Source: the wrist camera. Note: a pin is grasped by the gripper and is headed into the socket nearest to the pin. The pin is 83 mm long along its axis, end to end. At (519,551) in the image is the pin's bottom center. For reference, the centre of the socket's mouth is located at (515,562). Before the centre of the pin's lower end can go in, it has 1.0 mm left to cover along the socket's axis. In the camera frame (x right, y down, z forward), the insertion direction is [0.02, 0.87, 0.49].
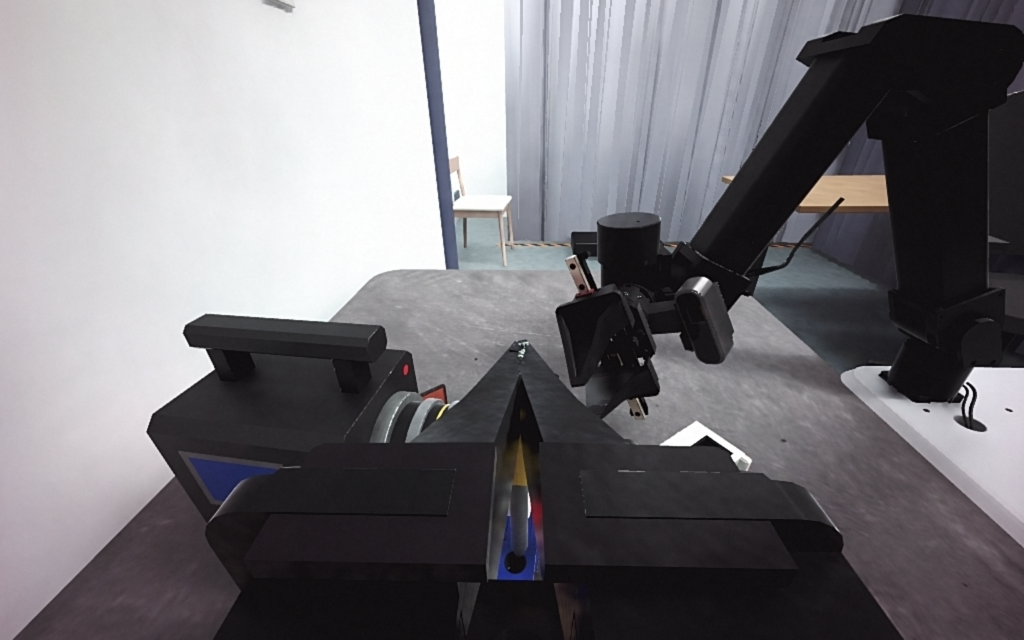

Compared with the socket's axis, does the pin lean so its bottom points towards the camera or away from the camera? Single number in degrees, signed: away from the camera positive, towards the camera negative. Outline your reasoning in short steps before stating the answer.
Bottom at (519,551)
50 mm back along its center line: (519,471)
If it were straight, that would be at (518,471)
The difference has a component of 0.5 px away from the camera
At about 2.33 px/mm, that's 0.5 / 2.33 = 0.2 mm
Its top leans asin(0.2 / 50) = 0° that way
Answer: 0
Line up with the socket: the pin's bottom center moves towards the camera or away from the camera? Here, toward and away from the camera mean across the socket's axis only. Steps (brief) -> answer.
Bottom at (519,551), socket at (515,562)
Gap along the axis ≈ 1.0 mm
Pushed straight in, it lands at (519,553)
Its miss has a component of 8.9 px away from the camera
Scale that way ≈ 2.47 px/mm
Offset = 8.9 / 2.47 = 3.6 mm
Answer: Towards
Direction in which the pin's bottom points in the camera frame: [0.01, 0.88, 0.48]
